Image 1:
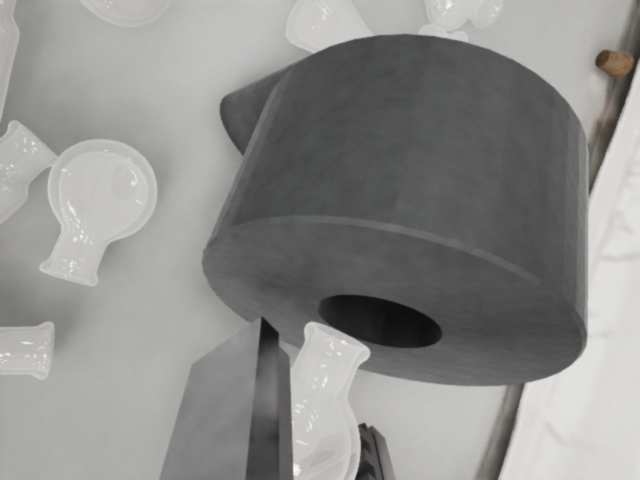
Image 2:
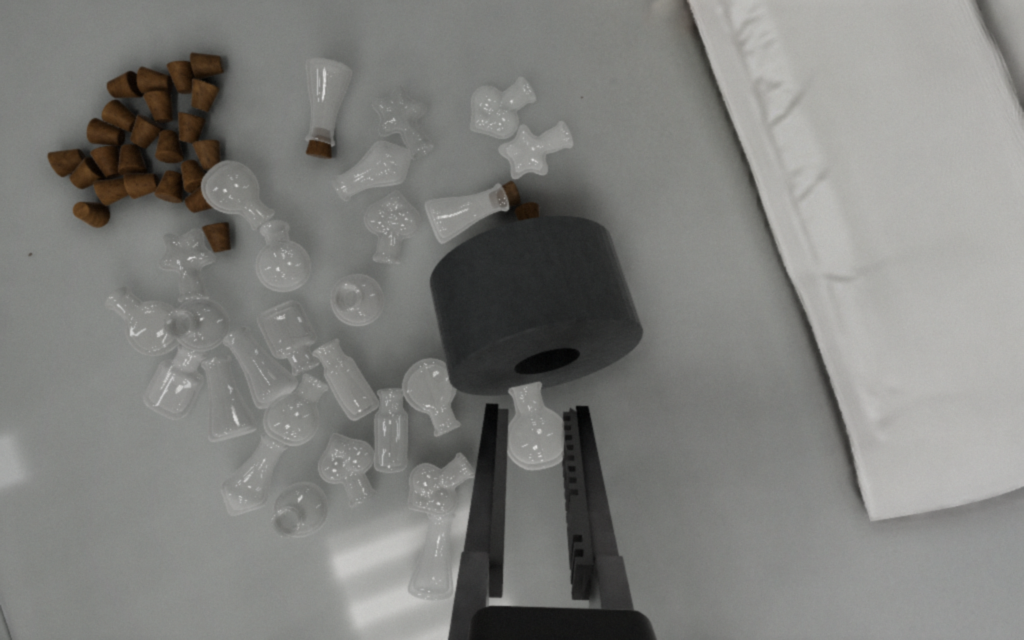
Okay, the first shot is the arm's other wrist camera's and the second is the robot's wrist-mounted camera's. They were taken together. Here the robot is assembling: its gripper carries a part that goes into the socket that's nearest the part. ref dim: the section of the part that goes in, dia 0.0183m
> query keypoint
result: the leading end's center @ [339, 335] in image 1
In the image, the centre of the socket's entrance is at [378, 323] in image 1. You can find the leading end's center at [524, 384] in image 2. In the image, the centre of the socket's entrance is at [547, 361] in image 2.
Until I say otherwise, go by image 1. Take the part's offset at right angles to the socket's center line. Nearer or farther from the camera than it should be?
nearer
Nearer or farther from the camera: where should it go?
farther
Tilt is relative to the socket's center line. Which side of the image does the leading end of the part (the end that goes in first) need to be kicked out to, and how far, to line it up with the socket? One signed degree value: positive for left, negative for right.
10°
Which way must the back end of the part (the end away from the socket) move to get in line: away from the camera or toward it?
Toward it
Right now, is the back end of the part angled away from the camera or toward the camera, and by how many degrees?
Away from the camera, 11 degrees
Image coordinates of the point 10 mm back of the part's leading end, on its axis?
[310, 402]
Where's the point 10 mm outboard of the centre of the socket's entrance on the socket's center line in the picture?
[364, 385]
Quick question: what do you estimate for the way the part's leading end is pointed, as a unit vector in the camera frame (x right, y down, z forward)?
[0.41, -0.87, 0.27]
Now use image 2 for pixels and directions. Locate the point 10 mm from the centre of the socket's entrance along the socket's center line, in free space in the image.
[556, 393]
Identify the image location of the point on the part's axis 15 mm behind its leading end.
[536, 436]
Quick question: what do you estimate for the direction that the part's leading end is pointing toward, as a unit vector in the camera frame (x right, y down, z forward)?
[-0.23, -0.97, 0.12]
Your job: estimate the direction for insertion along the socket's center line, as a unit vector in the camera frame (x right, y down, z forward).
[-0.23, -0.90, 0.37]
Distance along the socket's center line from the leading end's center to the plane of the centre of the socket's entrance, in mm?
5.6 mm
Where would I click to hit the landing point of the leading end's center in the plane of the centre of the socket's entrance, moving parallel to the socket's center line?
[519, 366]
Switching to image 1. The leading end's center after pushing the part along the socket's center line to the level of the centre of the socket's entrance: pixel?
[348, 299]
